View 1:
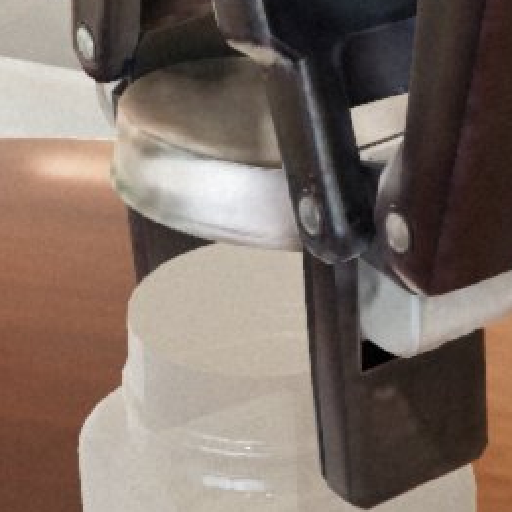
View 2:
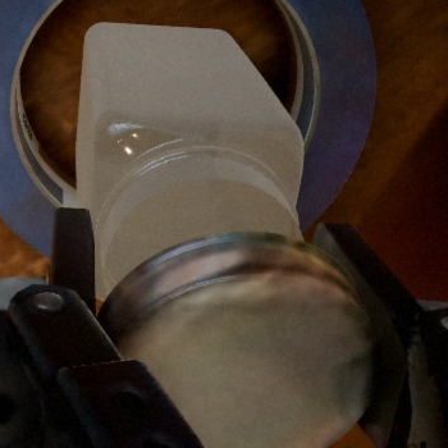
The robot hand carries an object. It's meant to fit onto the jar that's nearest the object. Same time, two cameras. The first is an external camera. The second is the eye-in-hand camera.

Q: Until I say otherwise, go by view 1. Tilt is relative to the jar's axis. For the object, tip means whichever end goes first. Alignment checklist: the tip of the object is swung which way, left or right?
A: left
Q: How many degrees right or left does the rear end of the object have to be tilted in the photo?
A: 6° left.
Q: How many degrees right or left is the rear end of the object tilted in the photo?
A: 6° right.
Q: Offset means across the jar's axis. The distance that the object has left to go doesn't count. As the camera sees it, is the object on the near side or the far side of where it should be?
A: the far side
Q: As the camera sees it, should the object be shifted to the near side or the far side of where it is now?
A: the near side
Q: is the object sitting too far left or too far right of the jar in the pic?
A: too far right
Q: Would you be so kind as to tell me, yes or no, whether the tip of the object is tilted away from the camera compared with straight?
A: No
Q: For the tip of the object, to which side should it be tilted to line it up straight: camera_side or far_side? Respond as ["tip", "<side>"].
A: ["tip", "far_side"]
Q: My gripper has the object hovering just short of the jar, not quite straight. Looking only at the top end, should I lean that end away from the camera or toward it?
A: Toward the camera.
